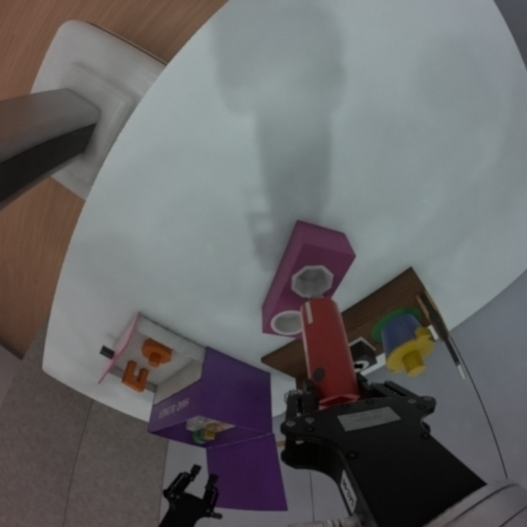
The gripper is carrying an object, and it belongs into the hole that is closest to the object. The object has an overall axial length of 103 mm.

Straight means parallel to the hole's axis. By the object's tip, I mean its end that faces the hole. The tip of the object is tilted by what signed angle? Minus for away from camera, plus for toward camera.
+6°
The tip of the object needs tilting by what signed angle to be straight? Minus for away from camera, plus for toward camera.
-6°
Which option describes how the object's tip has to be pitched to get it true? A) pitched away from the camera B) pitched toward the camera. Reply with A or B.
A
